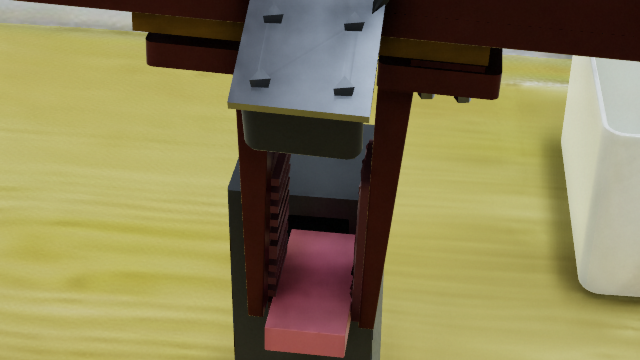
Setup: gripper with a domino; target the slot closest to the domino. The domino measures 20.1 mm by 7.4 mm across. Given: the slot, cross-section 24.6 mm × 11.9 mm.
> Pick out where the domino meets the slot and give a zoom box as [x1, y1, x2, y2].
[200, 140, 420, 360]
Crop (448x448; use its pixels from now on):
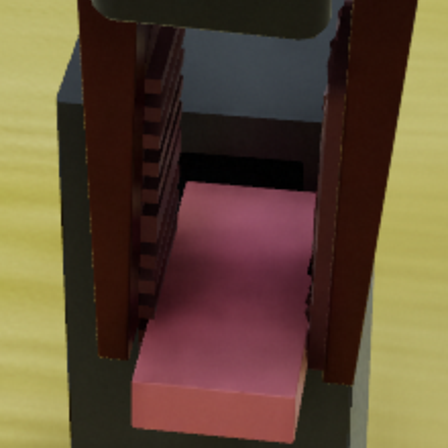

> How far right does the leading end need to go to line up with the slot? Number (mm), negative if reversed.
-6.5

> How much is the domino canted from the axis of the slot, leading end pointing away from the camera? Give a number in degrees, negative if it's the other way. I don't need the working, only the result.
2

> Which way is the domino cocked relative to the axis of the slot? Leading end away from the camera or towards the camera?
Away

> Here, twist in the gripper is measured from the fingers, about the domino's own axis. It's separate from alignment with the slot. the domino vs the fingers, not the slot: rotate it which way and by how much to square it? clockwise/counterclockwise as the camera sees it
clockwise, 2°

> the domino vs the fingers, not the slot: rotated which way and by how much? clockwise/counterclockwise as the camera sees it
counterclockwise, 2°

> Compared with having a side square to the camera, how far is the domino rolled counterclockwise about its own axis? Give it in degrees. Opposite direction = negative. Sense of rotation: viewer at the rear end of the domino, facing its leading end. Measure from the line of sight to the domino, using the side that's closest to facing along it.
9
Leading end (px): [258, 209]
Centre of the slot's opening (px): [214, 190]
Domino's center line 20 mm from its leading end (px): [239, 293]
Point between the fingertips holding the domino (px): [236, 313]
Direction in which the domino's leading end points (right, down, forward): [0.13, -0.51, 0.85]

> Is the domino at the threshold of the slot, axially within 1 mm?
Yes
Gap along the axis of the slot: 0.6 mm
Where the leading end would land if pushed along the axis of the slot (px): [259, 206]
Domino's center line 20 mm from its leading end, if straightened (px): [239, 297]
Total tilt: 2 deg
